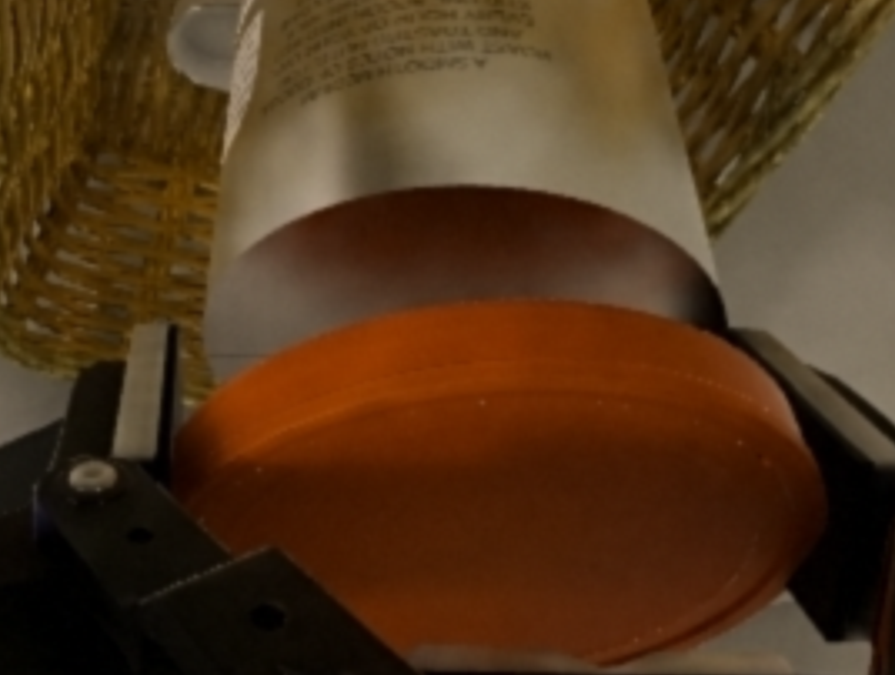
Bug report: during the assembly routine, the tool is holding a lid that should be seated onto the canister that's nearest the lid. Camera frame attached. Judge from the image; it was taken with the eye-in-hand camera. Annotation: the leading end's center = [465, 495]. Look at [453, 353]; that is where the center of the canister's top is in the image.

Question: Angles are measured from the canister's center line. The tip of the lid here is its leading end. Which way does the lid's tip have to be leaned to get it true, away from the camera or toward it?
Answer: Toward
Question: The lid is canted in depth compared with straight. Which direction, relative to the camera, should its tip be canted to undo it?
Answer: Toward the camera
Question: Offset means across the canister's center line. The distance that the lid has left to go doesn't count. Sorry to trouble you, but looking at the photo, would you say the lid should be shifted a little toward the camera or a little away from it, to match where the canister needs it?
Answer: away
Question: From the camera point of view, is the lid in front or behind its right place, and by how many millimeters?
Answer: In front, 7 mm
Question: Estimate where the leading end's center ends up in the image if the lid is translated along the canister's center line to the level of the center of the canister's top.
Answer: [455, 322]
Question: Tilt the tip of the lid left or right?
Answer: Right
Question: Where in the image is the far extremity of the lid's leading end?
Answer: [473, 628]
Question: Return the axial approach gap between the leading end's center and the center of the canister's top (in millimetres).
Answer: 26 mm
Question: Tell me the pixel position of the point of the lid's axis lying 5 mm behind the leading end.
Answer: [472, 533]
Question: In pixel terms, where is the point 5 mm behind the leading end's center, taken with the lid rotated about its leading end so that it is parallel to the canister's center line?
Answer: [467, 534]
